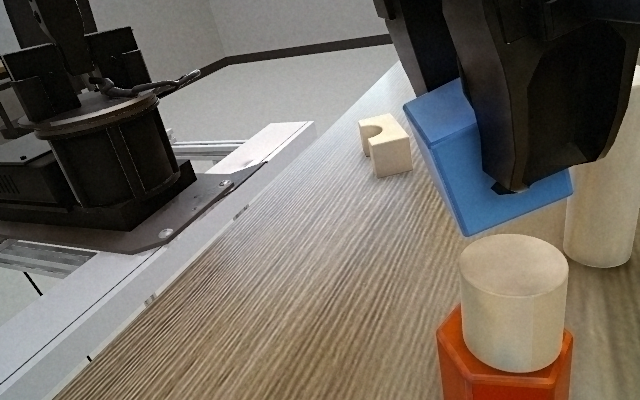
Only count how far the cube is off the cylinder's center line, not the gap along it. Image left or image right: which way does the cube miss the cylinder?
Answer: Image left
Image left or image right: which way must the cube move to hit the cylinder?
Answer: Image right
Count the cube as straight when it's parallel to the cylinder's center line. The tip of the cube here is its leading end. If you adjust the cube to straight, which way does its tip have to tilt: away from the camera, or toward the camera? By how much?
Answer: Toward the camera, 8 degrees
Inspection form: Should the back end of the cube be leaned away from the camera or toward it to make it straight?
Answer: The back end should be leaned 8° away from the camera.
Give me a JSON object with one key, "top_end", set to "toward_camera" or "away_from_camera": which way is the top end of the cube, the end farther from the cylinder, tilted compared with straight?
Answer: {"top_end": "toward_camera"}
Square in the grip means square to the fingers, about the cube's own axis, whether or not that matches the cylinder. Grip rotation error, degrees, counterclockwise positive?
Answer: -9°
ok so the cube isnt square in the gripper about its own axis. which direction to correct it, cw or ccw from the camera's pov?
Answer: ccw
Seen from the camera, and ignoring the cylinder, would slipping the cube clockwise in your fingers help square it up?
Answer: No
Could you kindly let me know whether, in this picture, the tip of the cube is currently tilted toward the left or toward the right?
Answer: The tip is tilted toward the right.
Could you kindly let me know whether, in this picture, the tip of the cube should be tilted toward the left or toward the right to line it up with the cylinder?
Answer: The tip should be tilted toward the left.
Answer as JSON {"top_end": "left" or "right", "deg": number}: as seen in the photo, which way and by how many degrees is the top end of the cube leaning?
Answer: {"top_end": "left", "deg": 13}
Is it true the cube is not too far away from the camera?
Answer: No
